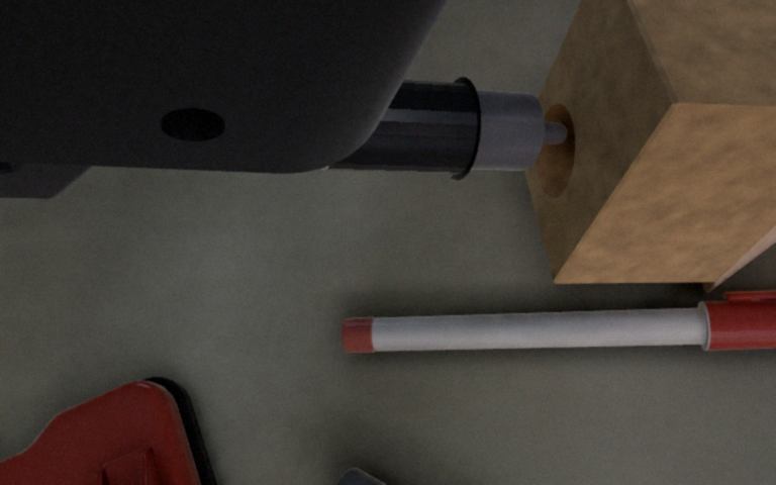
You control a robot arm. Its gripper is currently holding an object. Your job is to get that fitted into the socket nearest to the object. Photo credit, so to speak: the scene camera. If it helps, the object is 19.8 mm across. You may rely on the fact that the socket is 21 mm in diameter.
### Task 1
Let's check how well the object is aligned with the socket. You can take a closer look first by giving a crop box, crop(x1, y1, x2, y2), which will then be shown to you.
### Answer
crop(310, 0, 750, 440)
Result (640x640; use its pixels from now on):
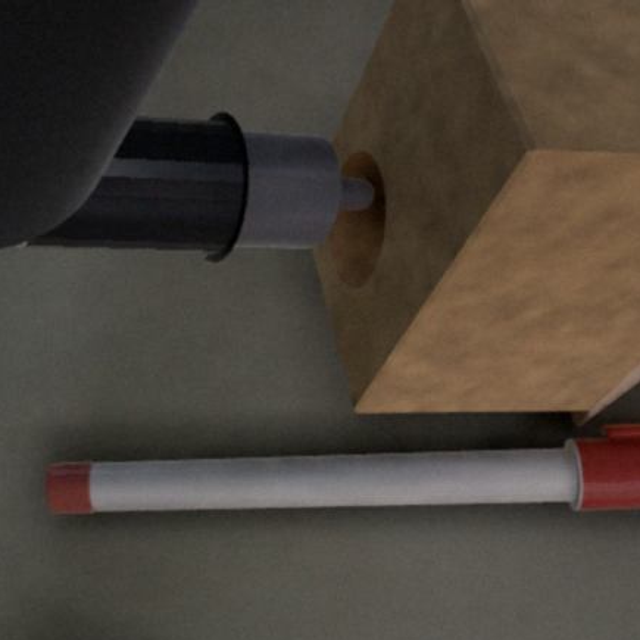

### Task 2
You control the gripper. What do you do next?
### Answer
Tilt the object's back end 8° farther from the camera, pivoting on its leading end. Move the object 4 mm down in the image and 11 mm farther from the camera. Then slide it straight in.

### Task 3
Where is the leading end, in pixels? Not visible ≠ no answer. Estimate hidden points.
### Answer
(371, 194)

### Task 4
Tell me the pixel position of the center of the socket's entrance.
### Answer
(355, 220)

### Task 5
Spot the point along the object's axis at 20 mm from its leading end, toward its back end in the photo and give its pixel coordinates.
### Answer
(243, 189)

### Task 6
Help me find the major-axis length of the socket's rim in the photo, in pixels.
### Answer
139

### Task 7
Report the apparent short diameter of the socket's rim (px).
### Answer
56

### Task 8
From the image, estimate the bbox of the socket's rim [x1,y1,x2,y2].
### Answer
[329, 150, 385, 289]

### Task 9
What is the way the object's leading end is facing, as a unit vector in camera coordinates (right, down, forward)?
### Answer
[0.95, -0.01, 0.31]

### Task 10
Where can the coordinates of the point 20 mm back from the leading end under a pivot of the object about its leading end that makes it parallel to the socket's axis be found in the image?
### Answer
(235, 190)

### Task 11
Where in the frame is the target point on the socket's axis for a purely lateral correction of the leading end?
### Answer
(340, 220)
